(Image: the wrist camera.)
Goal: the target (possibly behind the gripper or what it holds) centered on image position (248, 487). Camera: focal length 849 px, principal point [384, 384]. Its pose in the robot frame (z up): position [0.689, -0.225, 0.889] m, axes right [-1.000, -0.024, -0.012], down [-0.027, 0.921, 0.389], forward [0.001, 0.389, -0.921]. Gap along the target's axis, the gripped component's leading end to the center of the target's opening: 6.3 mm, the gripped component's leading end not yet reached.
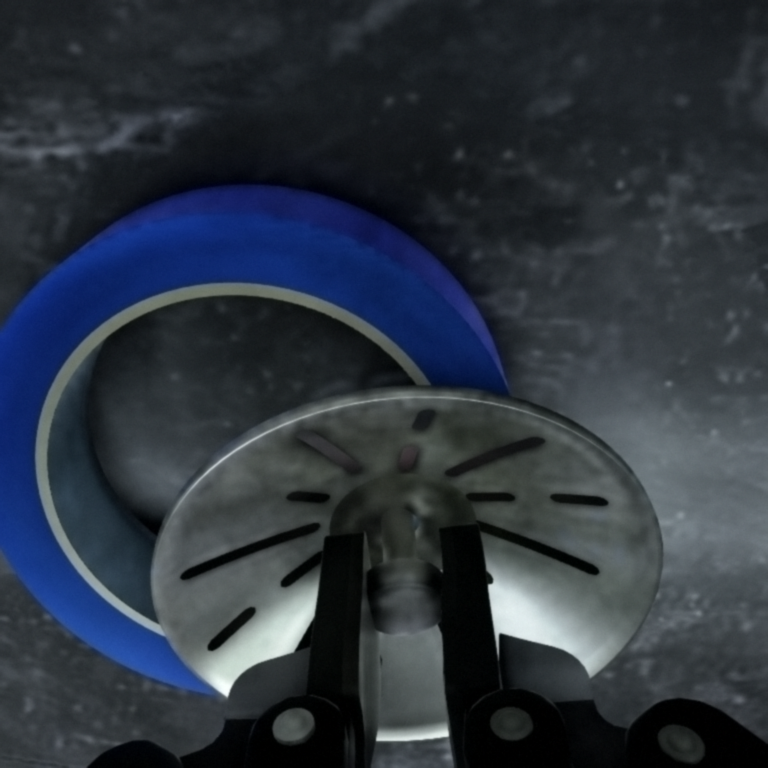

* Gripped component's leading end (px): [403, 522]
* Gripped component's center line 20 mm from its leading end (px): [410, 608]
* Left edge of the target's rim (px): [45, 459]
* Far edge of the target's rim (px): [232, 647]
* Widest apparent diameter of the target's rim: 406 px
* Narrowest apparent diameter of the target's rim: 347 px
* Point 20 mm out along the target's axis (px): [230, 547]
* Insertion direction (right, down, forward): [0.01, -0.39, 0.92]
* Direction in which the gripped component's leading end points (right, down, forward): [-0.04, -0.58, 0.81]
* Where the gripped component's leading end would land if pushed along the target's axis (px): [403, 504]
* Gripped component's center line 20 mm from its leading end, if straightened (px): [404, 588]

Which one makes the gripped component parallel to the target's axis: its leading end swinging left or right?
Right

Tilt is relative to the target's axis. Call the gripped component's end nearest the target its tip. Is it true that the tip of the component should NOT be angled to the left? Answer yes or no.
yes

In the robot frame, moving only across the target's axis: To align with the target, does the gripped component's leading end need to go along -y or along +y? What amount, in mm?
-y, 2.7 mm

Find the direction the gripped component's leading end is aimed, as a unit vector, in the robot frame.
[0.06, -0.22, -0.97]

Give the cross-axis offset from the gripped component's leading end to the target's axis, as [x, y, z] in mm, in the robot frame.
[29.4, -2.7, 0.0]

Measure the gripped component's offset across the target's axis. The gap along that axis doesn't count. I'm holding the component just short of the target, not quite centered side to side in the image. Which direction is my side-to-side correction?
Leftward.

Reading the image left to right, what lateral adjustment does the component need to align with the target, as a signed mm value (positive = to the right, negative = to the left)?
-29.5 mm

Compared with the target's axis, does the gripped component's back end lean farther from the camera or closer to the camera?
Farther
